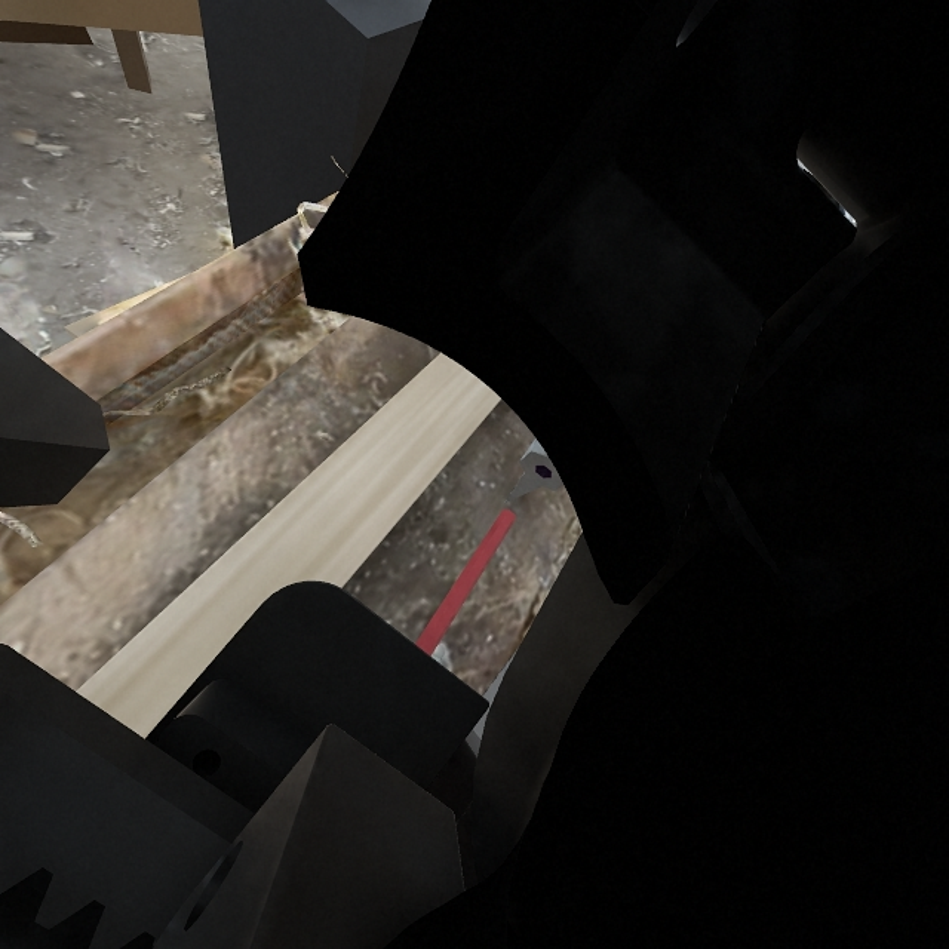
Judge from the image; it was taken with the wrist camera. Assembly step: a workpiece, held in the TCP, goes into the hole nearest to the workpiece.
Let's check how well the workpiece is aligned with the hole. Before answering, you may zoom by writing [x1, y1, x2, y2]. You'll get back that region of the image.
[420, 450, 570, 600]
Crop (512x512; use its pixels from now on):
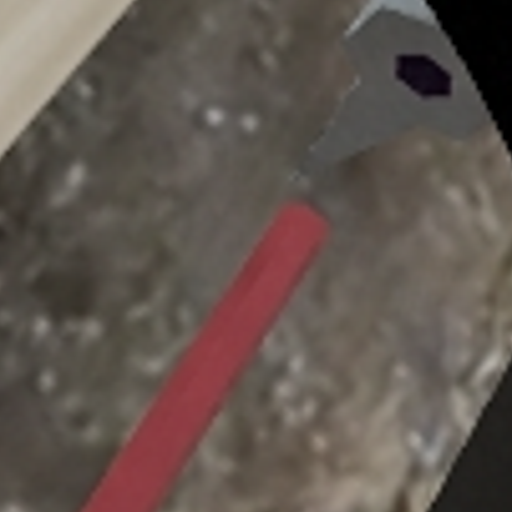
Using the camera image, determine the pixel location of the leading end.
(306, 220)
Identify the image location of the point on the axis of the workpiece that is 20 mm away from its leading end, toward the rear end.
(212, 367)
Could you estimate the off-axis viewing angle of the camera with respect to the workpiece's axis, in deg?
61°
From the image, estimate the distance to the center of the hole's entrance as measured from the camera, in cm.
15.9 cm
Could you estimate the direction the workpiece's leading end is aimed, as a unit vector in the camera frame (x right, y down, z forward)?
[0.51, -0.69, 0.51]
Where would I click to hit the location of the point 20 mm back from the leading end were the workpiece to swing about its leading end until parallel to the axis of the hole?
(209, 365)
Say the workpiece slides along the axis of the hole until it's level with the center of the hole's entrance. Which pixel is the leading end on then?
(398, 82)
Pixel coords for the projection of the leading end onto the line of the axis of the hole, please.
(330, 217)
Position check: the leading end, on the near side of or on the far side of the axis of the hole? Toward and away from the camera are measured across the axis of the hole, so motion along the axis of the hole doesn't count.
far side
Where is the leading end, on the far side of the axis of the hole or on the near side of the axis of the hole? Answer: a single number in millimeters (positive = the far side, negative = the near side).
3.6
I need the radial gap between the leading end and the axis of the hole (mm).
4.1 mm
